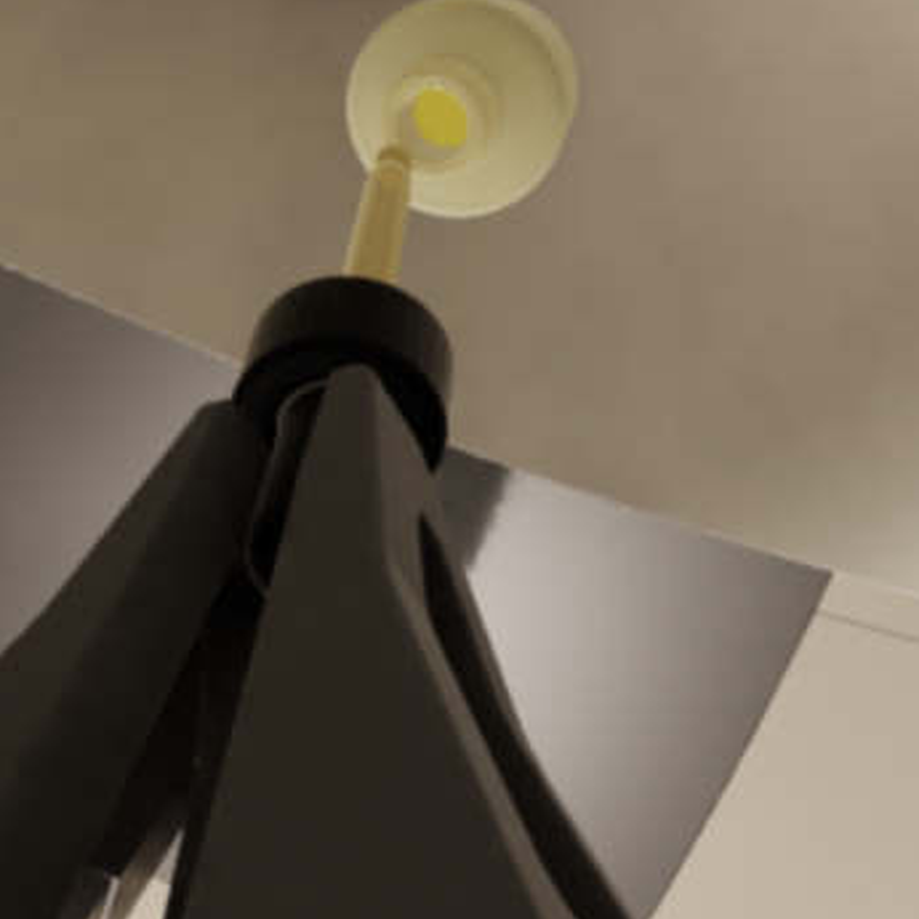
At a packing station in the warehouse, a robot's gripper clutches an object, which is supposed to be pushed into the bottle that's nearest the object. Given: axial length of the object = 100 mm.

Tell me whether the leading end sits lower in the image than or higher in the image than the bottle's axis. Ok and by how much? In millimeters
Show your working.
Leading end at (394, 156), bottle at (431, 124)
Gap along the axis ≈ 2.7 mm
Pushed straight in, it lands at (397, 153)
Its miss has a component of 30.2 px down in the image
Scale that way ≈ 6.29 px/mm
Offset = 30.2 / 6.29 = 4.8 mm
Answer: 4.8 mm lower

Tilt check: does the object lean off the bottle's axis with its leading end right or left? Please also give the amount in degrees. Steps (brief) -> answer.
Leading end at (394, 156)
50 mm back along its center line: (361, 314)
If it were straight, that would be at (315, 213)
The difference has a component of 43.0 px right
At about 8.18 px/mm, that's 43.0 / 8.18 = 5.3 mm
Its tail end leans asin(5.3 / 50) = 6° that way, so its leading end points left
Answer: 6° left

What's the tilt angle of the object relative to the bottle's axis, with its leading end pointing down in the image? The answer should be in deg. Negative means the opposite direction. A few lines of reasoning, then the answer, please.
Leading end at (394, 156)
50 mm back along its center line: (361, 314)
If it were straight, that would be at (315, 213)
The difference has a component of 102.8 px down in the image
At about 8.13 px/mm, that's 102.8 / 8.13 = 12.6 mm
Its tail end leans asin(12.6 / 50) = 15° that way, so its leading end points up in the image
Answer: -15
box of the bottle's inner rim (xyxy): [396, 88, 466, 159]
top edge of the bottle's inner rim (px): (431, 88)
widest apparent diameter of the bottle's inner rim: 72 px
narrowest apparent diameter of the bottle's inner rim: 69 px
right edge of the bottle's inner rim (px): (467, 125)
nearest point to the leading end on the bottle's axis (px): (428, 126)
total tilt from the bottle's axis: 16°
